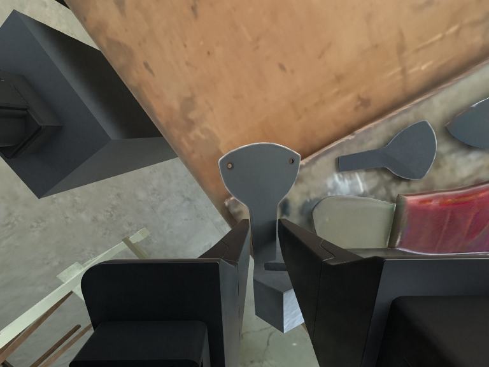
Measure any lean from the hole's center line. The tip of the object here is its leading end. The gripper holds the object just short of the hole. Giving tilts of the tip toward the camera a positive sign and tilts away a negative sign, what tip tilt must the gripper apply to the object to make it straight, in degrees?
-5°
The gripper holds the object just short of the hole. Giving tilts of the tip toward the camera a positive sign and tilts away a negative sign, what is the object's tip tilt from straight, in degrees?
+5°
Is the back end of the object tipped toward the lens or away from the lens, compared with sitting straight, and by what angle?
Away from the lens, 5°
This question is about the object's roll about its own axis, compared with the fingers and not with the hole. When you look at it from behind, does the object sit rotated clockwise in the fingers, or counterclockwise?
counterclockwise
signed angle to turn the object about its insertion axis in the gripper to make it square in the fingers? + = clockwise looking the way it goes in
+16°
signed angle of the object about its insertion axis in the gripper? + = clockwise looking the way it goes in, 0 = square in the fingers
-16°
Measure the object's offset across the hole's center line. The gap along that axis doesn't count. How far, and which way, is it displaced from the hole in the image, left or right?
9.6 mm left
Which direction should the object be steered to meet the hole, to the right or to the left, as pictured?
It should be steered to the right.
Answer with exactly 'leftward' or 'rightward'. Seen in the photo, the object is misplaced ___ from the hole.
leftward
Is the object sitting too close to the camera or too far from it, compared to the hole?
Too close
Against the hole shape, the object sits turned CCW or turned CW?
CCW
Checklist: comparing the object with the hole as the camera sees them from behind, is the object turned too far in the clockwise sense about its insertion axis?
No
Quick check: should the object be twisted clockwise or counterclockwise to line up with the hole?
clockwise
